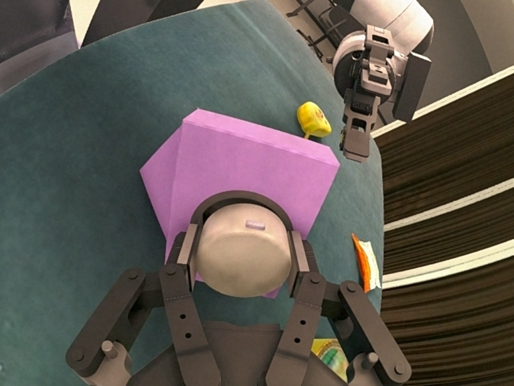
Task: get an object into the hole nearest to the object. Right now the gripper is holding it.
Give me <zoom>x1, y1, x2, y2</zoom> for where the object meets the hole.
<zoom>180, 160, 350, 330</zoom>
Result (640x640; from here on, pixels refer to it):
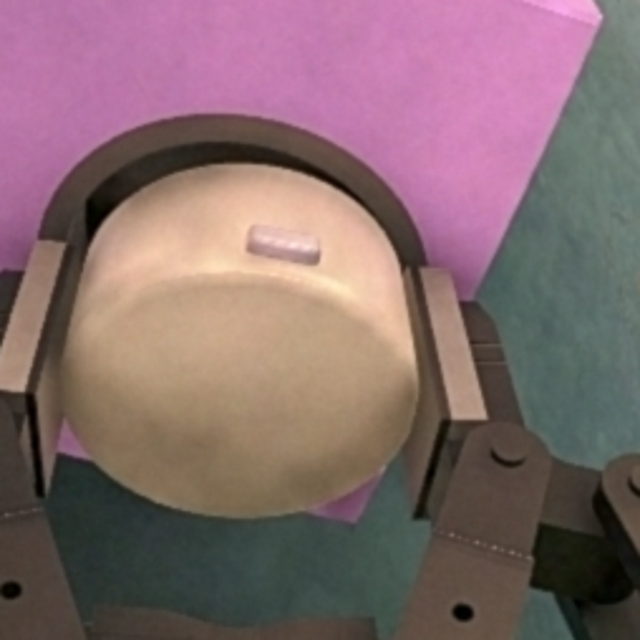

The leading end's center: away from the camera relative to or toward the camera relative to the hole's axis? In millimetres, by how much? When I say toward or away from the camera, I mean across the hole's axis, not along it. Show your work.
Leading end at x=241, y=298, hole at x=229, y=289
Gap along the axis ≈ 3.4 mm
Pushed straight in, it lands at x=243, y=286
Its miss has a component of 5.8 px toward the camera
Scale that way ≈ 4.53 px/mm
Offset = 5.8 / 4.53 = 1.3 mm
So: 1.3 mm toward

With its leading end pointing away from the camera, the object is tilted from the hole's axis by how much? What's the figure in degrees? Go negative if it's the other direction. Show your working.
Leading end at x=241, y=298
20 mm back along its center line: x=239, y=381
If it were straight, that would be at x=229, y=379
The difference has a component of 0.8 px away from the camera
At about 4.67 px/mm, that's 0.8 / 4.67 = 0.2 mm
Its rear end leans asin(0.2 / 20) = 1° that way, so its leading end points toward the camera
So: -1

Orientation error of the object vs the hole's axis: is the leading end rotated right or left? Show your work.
Leading end at x=241, y=298
20 mm back along its center line: x=239, y=381
If it were straight, that would be at x=229, y=379
The difference has a component of 9.7 px right
At about 6.52 px/mm, that's 9.7 / 6.52 = 1.5 mm
Its rear end leans asin(1.5 / 20) = 4° that way, so its leading end points left
So: Left
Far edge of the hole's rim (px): x=211, y=407
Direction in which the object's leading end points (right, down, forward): [-0.02, -0.50, 0.87]
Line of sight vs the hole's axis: 39°
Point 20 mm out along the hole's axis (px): x=215, y=368
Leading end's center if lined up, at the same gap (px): x=227, y=302
